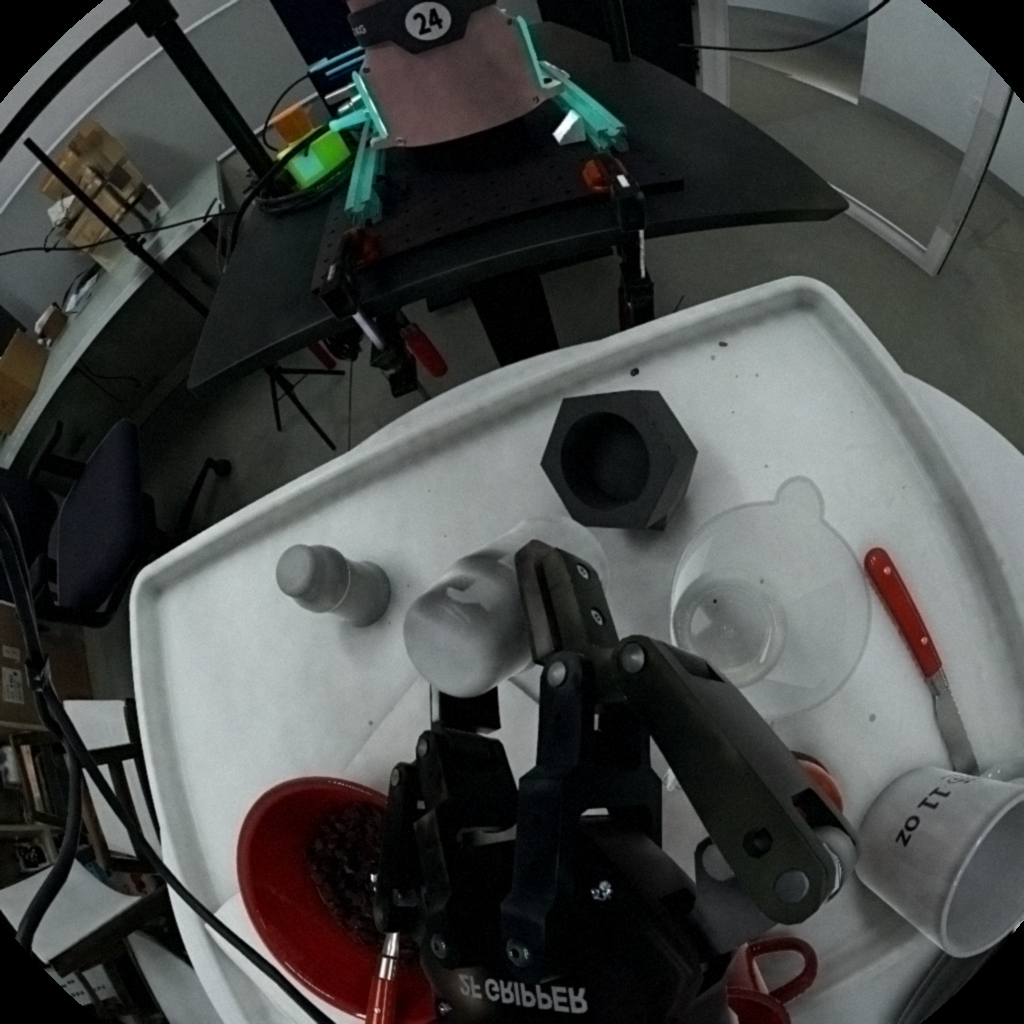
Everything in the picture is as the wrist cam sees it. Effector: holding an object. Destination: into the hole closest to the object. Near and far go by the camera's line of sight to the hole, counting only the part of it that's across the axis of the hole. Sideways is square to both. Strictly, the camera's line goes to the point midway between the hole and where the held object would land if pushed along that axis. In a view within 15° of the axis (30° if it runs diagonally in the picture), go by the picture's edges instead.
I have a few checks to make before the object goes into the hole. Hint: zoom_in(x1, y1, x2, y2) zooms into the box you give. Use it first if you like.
zoom_in(290, 330, 720, 760)
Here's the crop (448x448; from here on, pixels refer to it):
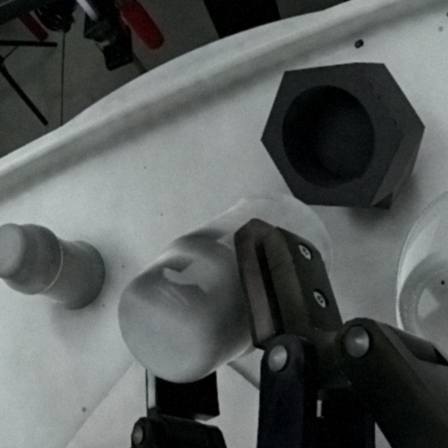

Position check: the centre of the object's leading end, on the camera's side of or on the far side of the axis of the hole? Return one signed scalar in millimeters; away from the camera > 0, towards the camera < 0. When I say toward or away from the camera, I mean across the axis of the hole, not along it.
12.2

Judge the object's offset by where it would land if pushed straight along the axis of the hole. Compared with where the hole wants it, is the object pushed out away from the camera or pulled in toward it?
Pushed out

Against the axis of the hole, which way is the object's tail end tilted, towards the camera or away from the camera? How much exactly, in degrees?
Towards, 10 deg
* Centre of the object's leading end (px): (274, 250)
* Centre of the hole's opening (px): (326, 137)
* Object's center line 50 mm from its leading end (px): (201, 304)
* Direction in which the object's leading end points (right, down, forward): [0.48, -0.19, 0.86]
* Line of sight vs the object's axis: 30 deg
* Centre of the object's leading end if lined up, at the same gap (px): (262, 155)
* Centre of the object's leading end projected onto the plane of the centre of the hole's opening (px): (334, 215)
